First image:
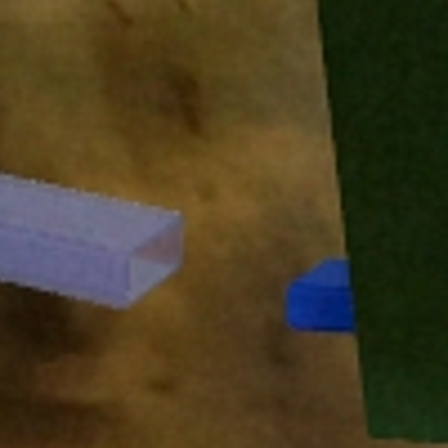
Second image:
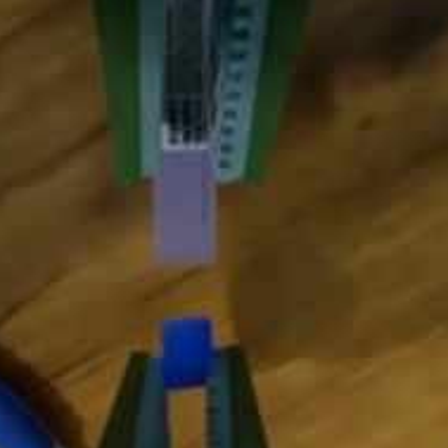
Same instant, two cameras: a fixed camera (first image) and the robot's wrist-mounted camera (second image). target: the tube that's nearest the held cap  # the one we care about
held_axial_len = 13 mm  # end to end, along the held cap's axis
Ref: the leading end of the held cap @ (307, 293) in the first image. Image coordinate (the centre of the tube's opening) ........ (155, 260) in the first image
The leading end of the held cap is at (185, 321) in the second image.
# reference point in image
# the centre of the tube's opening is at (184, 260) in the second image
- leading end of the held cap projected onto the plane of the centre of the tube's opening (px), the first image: (156, 258)
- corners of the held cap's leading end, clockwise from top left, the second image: (159, 320), (208, 315), (211, 321), (161, 326)
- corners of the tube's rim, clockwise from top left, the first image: (129, 257), (182, 220), (179, 264), (126, 303)

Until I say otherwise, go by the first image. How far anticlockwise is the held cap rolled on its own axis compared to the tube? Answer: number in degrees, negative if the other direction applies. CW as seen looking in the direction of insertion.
-5

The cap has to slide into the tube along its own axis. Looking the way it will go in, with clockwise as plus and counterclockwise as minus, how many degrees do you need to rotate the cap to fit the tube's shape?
-5°
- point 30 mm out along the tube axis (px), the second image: (185, 400)
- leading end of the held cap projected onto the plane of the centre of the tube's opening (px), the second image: (185, 260)
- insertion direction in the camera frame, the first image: [-0.88, -0.22, 0.42]

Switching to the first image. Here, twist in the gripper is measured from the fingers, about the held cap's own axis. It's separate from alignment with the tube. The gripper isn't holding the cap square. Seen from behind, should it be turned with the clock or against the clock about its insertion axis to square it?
It should be turned against the clock.

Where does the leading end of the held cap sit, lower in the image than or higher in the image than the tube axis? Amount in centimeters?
0.02 cm higher
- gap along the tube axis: 1.25 cm

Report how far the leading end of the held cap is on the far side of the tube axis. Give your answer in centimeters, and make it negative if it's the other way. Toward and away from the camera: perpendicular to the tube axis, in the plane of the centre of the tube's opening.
0.01
